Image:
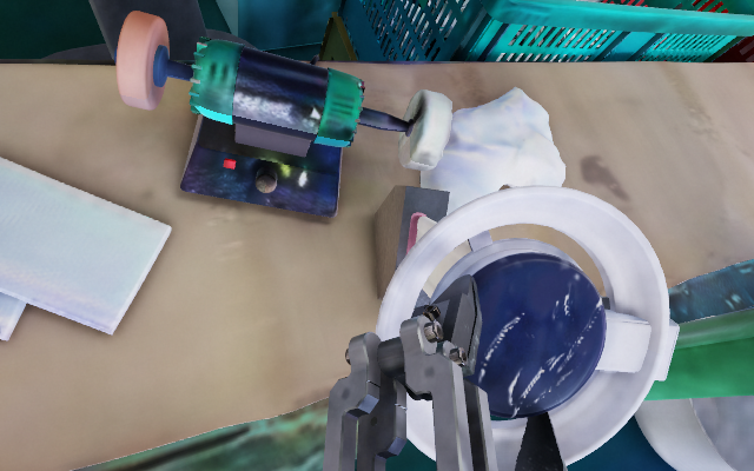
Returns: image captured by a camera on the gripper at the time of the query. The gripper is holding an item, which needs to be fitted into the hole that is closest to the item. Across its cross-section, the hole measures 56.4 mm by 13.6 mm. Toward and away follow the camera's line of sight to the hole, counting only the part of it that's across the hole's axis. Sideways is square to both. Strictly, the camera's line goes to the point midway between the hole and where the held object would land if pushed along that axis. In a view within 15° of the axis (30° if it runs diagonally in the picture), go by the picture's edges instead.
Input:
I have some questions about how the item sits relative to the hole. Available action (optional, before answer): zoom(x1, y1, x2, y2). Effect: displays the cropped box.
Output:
zoom(390, 180, 580, 370)
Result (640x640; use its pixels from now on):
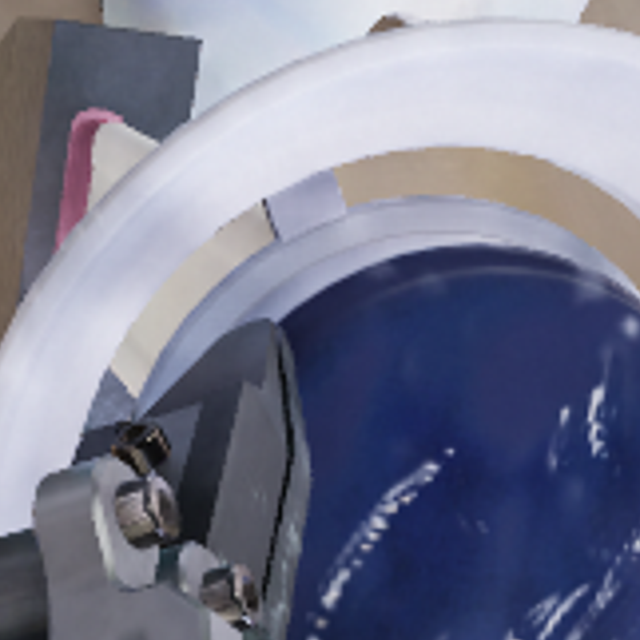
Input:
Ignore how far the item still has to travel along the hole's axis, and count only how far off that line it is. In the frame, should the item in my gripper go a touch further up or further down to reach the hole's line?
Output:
down
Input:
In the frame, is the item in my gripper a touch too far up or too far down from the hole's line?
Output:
up
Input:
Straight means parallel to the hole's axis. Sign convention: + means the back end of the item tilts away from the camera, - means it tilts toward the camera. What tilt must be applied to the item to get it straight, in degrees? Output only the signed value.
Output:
+5
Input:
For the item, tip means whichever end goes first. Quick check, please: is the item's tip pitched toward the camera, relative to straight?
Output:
No
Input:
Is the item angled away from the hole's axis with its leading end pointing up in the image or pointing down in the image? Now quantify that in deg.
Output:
6° up
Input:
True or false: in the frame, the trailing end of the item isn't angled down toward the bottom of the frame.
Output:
False
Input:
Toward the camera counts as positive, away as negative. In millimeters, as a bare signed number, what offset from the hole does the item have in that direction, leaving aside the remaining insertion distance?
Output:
2
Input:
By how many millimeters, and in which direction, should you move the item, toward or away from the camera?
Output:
2 mm away from the camera
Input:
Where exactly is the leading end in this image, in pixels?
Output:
(99, 223)
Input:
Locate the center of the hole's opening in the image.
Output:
(84, 224)
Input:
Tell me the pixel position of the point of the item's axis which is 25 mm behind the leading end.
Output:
(124, 244)
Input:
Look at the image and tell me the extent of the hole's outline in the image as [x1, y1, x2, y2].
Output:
[46, 117, 123, 329]
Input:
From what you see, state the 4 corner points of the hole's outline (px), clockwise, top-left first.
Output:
(75, 117), (123, 122), (94, 329), (46, 325)
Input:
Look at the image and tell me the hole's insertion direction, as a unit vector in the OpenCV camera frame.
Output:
[-0.25, -0.12, 0.96]
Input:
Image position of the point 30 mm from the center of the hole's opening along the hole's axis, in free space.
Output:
(125, 241)
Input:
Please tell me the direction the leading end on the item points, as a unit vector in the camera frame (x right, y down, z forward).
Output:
[-0.14, -0.18, 0.97]
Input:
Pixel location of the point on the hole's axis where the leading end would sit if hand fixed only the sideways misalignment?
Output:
(102, 232)
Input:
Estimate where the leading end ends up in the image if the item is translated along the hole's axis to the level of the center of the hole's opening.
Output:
(82, 215)
